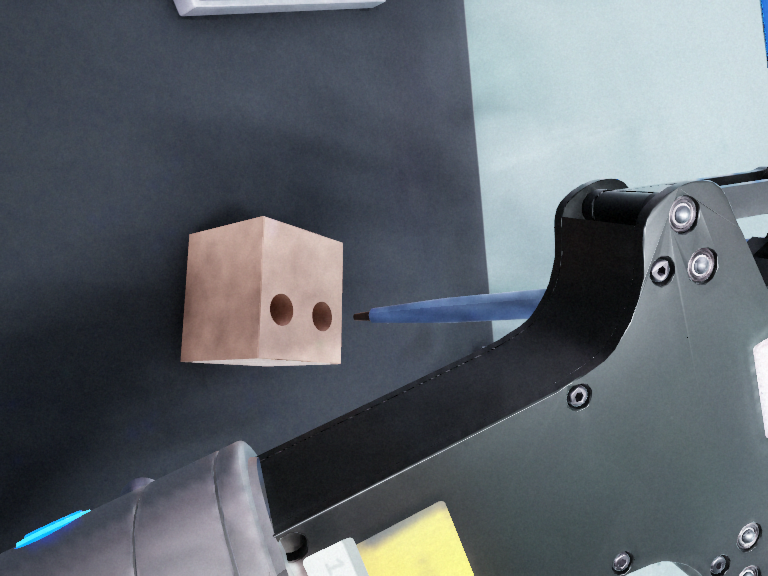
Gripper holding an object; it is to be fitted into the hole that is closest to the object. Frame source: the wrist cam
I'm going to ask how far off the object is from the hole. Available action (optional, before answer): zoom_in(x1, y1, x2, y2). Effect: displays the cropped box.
zoom_in(260, 260, 410, 410)
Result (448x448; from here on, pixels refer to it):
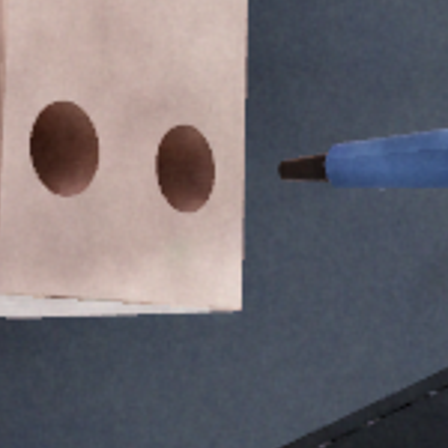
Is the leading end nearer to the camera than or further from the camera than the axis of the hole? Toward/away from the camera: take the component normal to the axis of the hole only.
Nearer
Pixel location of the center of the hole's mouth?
(186, 168)
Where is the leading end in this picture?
(284, 170)
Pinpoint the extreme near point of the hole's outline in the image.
(156, 171)
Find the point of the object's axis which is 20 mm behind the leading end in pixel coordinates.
(411, 161)
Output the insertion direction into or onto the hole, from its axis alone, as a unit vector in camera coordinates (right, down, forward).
[-0.82, 0.10, 0.57]
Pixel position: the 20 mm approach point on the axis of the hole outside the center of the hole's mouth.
(301, 157)
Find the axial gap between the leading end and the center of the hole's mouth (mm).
18.9 mm
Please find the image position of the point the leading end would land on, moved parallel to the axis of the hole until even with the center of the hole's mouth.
(175, 180)
